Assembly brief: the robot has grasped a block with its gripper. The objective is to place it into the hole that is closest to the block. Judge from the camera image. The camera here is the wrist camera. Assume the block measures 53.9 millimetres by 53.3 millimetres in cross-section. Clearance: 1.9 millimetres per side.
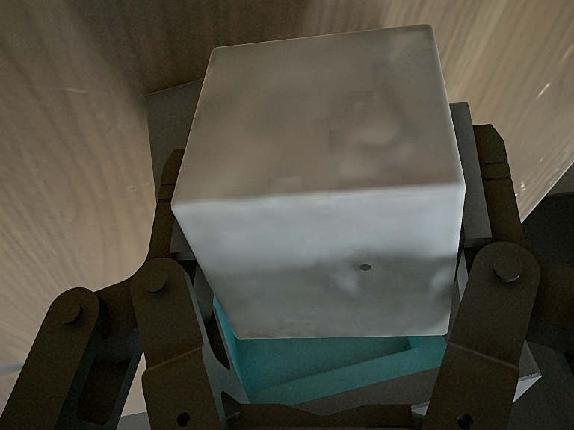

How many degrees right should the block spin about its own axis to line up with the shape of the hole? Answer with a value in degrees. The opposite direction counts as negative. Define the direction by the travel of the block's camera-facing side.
14

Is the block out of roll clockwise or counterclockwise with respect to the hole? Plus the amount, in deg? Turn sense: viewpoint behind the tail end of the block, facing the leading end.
Clockwise, 14 degrees

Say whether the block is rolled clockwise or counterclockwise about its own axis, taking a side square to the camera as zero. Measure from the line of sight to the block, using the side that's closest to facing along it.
Clockwise

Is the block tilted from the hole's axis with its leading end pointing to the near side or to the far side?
Near side

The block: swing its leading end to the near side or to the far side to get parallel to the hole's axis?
Far side
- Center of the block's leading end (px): [338, 254]
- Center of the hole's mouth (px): [301, 282]
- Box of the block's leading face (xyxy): [235, 179, 448, 341]
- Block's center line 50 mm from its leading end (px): [317, 117]
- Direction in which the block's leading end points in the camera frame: [0.16, 0.64, 0.75]
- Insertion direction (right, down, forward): [0.16, 0.49, 0.86]
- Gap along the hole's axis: 16 mm
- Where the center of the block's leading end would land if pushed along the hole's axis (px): [342, 276]
